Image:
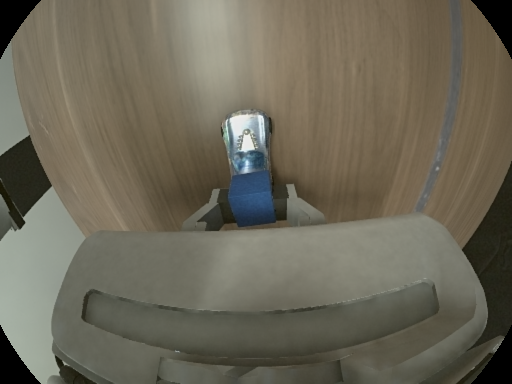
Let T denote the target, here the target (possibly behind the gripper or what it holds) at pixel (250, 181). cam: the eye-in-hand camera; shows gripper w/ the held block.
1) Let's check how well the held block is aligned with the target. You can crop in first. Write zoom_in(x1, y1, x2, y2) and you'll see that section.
zoom_in(200, 130, 300, 230)
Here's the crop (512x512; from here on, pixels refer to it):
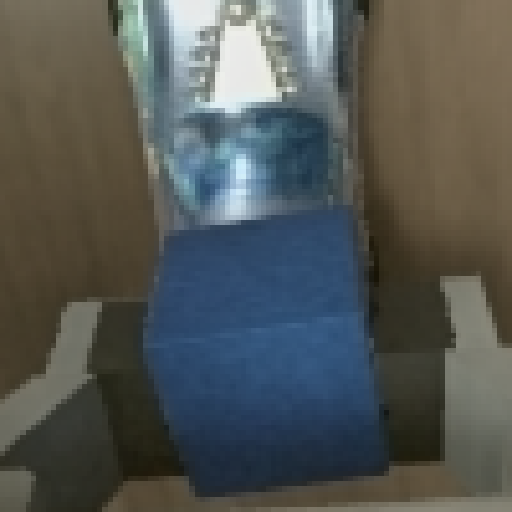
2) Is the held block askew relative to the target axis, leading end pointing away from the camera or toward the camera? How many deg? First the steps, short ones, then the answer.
If it were straight, the held block would be seen about 35° from end-on
It's seen about 35° from end-on
Its tail end leans 35 - 35 = 0°
Answer: 0°
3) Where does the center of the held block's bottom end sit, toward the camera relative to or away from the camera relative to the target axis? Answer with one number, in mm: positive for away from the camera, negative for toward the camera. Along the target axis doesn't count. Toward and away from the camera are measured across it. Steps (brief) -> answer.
Leading end at [274, 294], target at [259, 261]
Gap along the axis ≈ 2.0 mm
Pushed straight on, it lands at [274, 286]
Its miss has a component of 24.8 px away from the camera
Scale that way ≈ 6.12 px/mm
Offset = 24.8 / 6.12 = 4.1 mm
Answer: 4.1
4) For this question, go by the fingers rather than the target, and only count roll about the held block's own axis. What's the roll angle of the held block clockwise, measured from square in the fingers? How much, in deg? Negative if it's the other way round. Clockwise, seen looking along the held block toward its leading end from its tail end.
-6
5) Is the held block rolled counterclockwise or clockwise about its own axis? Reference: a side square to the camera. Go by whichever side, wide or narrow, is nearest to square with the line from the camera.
Counterclockwise
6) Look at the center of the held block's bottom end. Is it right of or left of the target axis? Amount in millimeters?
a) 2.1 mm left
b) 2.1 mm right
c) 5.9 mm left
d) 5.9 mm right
b
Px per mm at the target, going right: 7.4
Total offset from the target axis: 4.6 mm
